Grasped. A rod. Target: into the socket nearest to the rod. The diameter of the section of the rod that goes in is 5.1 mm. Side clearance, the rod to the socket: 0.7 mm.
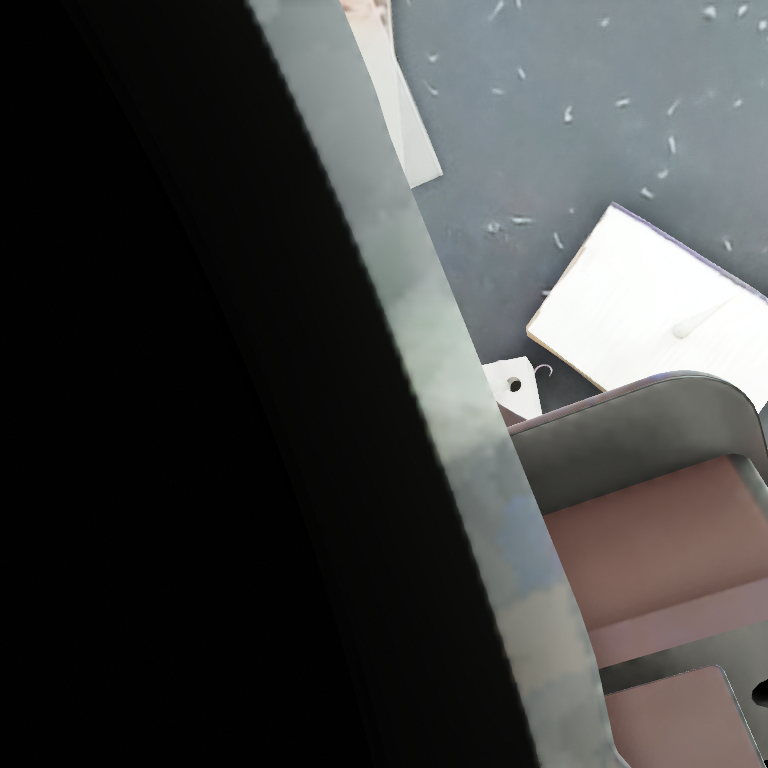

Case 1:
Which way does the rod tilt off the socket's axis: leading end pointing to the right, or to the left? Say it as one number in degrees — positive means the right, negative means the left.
-2

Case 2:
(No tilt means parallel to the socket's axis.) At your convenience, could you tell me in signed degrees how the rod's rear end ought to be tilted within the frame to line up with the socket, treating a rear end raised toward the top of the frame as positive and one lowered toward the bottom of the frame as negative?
+6°

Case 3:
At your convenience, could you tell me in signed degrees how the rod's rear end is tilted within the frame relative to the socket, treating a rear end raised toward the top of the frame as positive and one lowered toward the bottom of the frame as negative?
-6°

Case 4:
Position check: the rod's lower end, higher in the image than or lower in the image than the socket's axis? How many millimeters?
Lower, 0.5 mm
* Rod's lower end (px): [502, 385]
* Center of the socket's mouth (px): [513, 384]
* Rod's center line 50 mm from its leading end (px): [492, 388]
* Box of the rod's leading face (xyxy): [496, 379, 508, 391]
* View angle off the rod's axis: 4°
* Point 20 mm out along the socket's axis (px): [508, 379]

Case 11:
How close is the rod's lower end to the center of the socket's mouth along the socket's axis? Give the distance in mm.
Can't tell exactly from nearly end-on: probably 0 to 27 mm. A side view would settle it.
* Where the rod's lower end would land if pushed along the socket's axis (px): [503, 385]
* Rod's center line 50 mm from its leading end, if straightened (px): [488, 373]
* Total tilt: 6°
